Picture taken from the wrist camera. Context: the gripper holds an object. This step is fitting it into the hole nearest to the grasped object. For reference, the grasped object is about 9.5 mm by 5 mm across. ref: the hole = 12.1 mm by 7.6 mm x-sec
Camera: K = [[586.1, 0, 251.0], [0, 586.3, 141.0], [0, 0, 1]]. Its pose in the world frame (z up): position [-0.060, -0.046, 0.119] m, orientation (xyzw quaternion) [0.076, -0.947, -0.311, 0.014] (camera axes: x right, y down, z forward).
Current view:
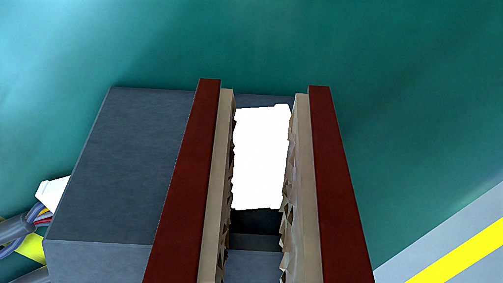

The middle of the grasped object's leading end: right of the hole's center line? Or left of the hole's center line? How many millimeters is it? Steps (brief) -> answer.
Leading end at (254, 201), hole at (251, 218)
Gap along the axis ≈ 0.3 mm
Pushed straight in, it lands at (254, 202)
Its miss has a component of 2.5 px right
Scale that way ≈ 5.52 px/mm
Offset = 2.5 / 5.52 = 0.5 mm
Final answer: 0.5 mm right

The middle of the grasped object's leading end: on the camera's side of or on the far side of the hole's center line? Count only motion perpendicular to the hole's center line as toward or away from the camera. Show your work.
Leading end at (254, 201), hole at (251, 218)
Gap along the axis ≈ 0.3 mm
Pushed straight in, it lands at (254, 202)
Its miss has a component of 16.5 px away from the camera
Scale that way ≈ 3.79 px/mm
Offset = 16.5 / 3.79 = 4.4 mm
Final answer: Far side

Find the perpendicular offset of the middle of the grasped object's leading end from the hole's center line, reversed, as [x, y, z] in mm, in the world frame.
[0.6, 0.1, 4.3]

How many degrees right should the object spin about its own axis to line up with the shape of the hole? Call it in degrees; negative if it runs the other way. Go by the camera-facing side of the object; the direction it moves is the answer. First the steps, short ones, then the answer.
Across its leading end, its midline runs from (229, 203) to (280, 199)
Matched to the hole, that would run from (229, 199) to (280, 202)
So it's rolled about 11° right
Final answer: -11

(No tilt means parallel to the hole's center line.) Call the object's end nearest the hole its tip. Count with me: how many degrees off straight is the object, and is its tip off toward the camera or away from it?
4 degrees, away from the camera.

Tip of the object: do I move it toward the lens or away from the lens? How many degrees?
Toward the lens, 4°

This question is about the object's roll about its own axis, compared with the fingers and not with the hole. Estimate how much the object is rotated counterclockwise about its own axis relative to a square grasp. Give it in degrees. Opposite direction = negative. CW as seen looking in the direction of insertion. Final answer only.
11

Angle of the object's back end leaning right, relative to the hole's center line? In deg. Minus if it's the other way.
1

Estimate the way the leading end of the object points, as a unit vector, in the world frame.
[-0.09, 0.99, -0.08]

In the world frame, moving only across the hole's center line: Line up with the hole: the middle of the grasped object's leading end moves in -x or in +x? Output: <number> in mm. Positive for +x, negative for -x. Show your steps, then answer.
Move right ≈ -0.4 mm, along [-0.99, -0.11, 0.03]
Move away from the camera ≈ -4.4 mm, along [-0.03, 0.00, -1.00]
x: -0.4 × -0.99 + -4.4 × -0.03 = 0.5 mm
Final answer: 0.5
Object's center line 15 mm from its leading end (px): (260, 139)
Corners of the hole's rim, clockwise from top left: (218, 202), (284, 206), (285, 236), (215, 232)
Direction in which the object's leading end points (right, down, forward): [-0.06, 0.76, 0.65]
